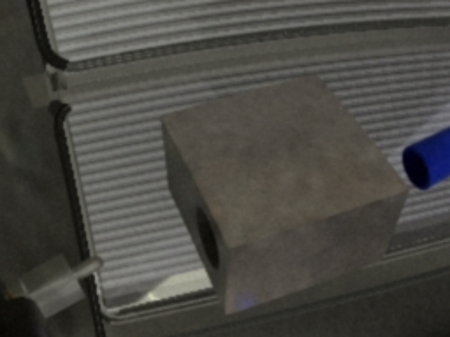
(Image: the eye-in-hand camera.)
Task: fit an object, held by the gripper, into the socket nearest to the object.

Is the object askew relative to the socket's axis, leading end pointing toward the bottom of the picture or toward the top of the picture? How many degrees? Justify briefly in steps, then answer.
Leading end at [102, 259]
10 mm back along its center line: [67, 278]
If it were straight, that would be at [64, 271]
The difference has a component of 8.0 px toward the bottom of the picture
At about 4.02 px/mm, that's 8.0 / 4.02 = 2.0 mm
Its tail end leans asin(2.0 / 10) = 12° that way, so its leading end points toward the top of the picture
So: 12° up
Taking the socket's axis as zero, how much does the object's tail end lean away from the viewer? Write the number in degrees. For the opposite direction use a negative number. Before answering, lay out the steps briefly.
If it were straight, the object would be seen about 89° from end-on
It's seen about 85° from end-on
Its tail end leans 89 - 85 = 4° toward the viewer, so its leading end points away from the viewer
So: -4
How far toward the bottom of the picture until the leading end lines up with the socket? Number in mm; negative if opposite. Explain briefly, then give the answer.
Leading end at [102, 259], socket at [207, 238]
Gap along the axis ≈ 27.6 mm
Pushed straight in, it lands at [206, 227]
Its miss has a component of 9.9 px toward the top of the picture
Scale that way ≈ 3.95 px/mm
Offset = 9.9 / 3.95 = 2.5 mm
So: 2.5
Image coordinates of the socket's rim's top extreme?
[197, 206]
